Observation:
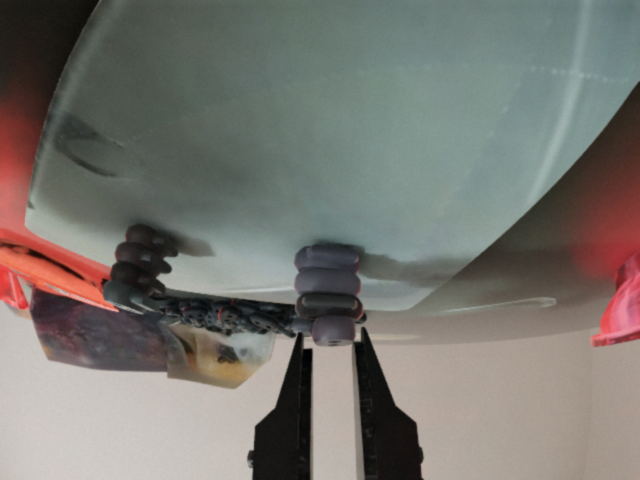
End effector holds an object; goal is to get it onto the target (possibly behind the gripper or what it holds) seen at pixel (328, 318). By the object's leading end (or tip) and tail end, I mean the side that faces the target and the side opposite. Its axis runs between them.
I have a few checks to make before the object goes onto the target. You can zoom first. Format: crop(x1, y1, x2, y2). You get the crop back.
crop(270, 270, 400, 400)
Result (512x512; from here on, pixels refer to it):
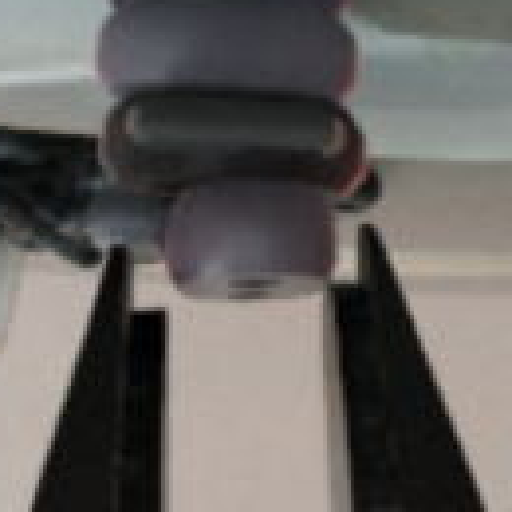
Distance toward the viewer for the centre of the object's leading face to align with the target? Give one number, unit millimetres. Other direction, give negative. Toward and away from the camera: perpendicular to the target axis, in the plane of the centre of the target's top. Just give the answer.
-0.1
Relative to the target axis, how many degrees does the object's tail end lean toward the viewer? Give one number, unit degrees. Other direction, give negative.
+2
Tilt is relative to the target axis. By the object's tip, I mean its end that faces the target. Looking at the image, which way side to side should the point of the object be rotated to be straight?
Right
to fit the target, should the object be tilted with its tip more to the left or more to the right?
right
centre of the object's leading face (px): (250,203)
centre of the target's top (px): (230,192)
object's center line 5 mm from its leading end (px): (251,263)
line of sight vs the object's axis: 79°
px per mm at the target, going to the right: 12.1
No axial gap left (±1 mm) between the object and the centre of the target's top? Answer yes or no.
yes
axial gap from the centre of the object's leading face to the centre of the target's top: 0.9 mm
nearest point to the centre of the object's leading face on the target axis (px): (230,202)
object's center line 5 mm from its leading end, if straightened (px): (245,263)
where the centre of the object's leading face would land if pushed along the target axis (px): (250,193)
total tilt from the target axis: 6°
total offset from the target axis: 1.6 mm
